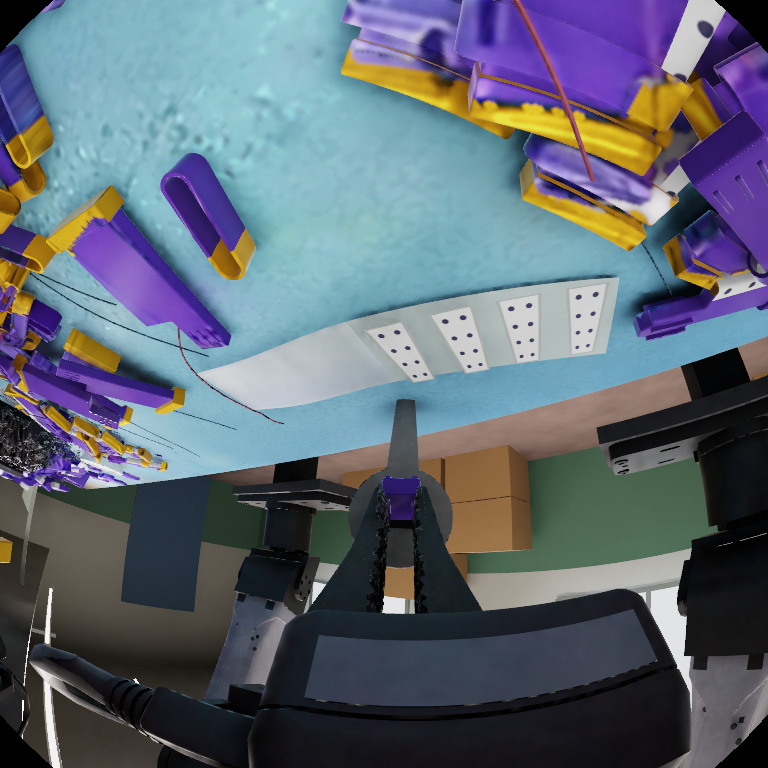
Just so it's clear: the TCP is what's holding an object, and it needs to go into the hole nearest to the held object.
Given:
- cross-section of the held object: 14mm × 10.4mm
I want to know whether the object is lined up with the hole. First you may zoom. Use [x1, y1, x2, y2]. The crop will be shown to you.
[350, 460, 450, 560]
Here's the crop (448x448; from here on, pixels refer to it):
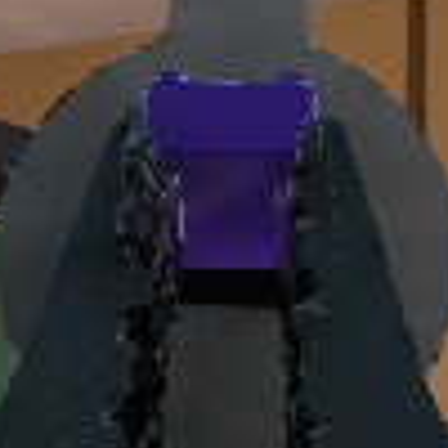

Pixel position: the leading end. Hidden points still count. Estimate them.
(230, 236)

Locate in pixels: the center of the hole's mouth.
(226, 254)

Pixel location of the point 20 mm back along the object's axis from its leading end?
(228, 137)

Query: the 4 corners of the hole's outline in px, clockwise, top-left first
(160, 200), (298, 206), (294, 308), (153, 302)

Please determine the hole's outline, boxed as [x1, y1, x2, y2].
[153, 200, 298, 308]

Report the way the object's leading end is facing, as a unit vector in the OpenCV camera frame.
[0.05, 0.72, 0.69]

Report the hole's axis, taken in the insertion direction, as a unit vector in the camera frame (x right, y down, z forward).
[0.05, 0.47, 0.88]

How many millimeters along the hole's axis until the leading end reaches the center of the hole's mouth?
Unclear from nearly end-on: about 12 to 30 mm. A side view would help.

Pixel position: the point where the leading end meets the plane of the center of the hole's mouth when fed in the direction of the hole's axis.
(231, 260)

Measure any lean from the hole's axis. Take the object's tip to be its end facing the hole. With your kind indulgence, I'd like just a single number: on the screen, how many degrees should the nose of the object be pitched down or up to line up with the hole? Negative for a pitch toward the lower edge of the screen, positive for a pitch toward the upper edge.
+18°

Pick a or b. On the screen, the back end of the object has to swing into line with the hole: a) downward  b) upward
a
